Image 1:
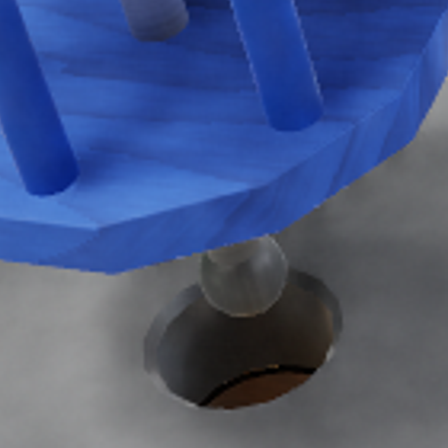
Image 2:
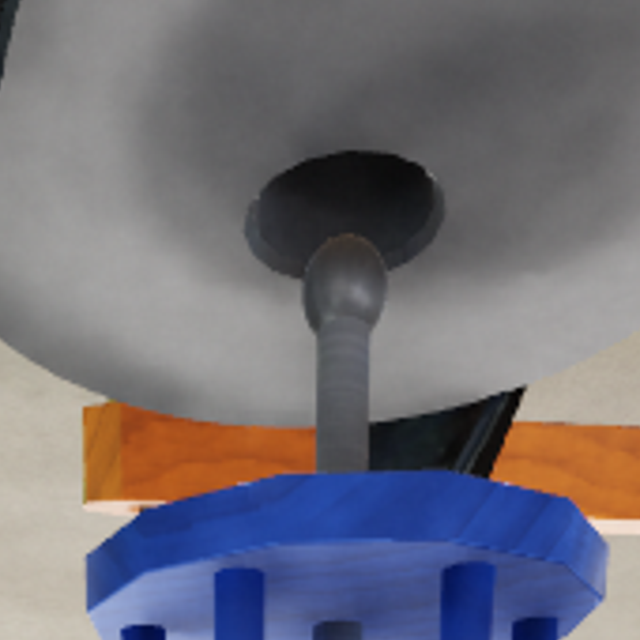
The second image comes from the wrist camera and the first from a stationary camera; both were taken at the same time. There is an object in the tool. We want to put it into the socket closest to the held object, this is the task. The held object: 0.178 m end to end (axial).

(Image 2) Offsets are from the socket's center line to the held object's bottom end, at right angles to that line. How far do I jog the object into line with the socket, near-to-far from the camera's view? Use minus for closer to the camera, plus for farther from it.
+1.9 mm
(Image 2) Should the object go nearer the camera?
No
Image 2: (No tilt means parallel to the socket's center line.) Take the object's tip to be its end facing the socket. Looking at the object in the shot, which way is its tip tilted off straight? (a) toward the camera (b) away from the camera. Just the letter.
a
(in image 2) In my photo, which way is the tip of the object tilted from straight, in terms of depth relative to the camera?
Toward the camera
